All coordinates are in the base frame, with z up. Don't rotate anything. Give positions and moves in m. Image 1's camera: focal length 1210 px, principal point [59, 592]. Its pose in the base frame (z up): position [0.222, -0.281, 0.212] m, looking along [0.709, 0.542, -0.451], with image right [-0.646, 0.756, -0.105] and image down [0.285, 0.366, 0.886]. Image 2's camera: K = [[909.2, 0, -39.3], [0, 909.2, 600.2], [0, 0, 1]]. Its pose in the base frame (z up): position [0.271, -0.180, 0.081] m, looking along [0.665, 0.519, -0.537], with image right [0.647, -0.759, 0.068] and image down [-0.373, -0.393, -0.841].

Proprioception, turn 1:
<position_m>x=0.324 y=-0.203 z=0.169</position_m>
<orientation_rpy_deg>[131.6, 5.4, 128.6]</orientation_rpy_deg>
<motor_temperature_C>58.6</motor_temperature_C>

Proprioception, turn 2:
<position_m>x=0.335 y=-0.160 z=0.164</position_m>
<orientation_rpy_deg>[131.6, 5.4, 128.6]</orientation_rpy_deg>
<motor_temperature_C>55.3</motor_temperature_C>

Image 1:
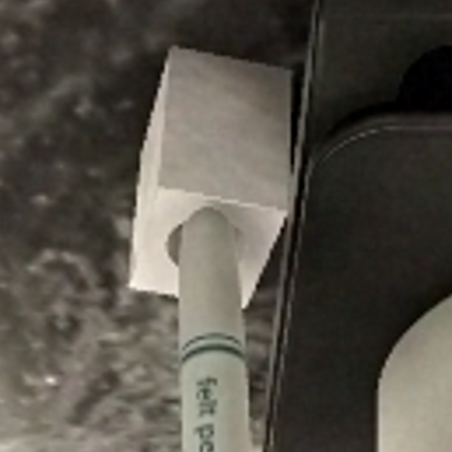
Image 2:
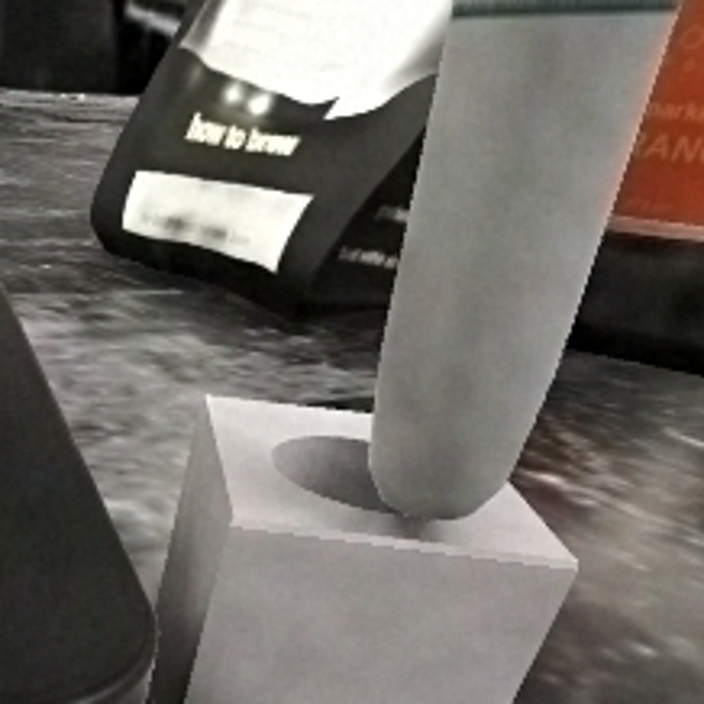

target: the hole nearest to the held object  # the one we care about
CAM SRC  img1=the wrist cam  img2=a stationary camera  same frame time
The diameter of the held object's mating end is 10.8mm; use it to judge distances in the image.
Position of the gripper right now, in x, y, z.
x=0.335 y=-0.160 z=0.164

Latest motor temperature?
55.3 C

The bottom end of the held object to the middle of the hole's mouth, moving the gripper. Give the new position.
x=0.341 y=-0.154 z=0.163
